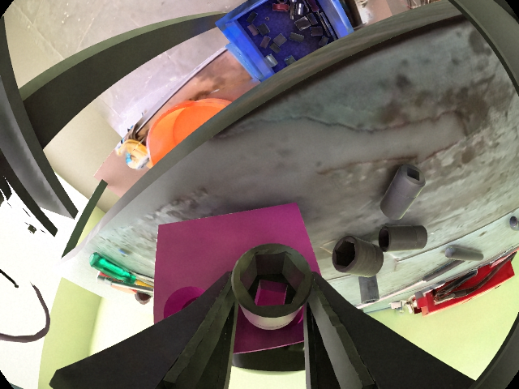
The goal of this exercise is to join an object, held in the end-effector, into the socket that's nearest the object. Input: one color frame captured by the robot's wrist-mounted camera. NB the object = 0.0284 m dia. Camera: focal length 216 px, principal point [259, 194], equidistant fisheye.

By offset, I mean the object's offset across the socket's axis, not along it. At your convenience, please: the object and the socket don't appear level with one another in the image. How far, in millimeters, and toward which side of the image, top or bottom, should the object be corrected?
Toward the top, 1 mm

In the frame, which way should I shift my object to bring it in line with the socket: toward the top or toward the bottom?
top

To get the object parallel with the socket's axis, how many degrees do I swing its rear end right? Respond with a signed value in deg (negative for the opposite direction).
-1.1

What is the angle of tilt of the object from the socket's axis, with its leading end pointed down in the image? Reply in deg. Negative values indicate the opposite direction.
1.7
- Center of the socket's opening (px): [278, 301]
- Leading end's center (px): [270, 302]
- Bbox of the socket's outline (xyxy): [248, 273, 308, 330]
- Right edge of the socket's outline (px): [308, 299]
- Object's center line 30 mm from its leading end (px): [271, 284]
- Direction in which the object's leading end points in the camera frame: [0.03, 0.67, 0.74]
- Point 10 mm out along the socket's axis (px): [279, 296]

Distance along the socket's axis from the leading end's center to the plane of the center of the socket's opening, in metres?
Hard to tell from nearly end-on: roughly 0.001 to 0.013 m. A side view would settle it.
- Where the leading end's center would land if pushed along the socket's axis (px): [270, 304]
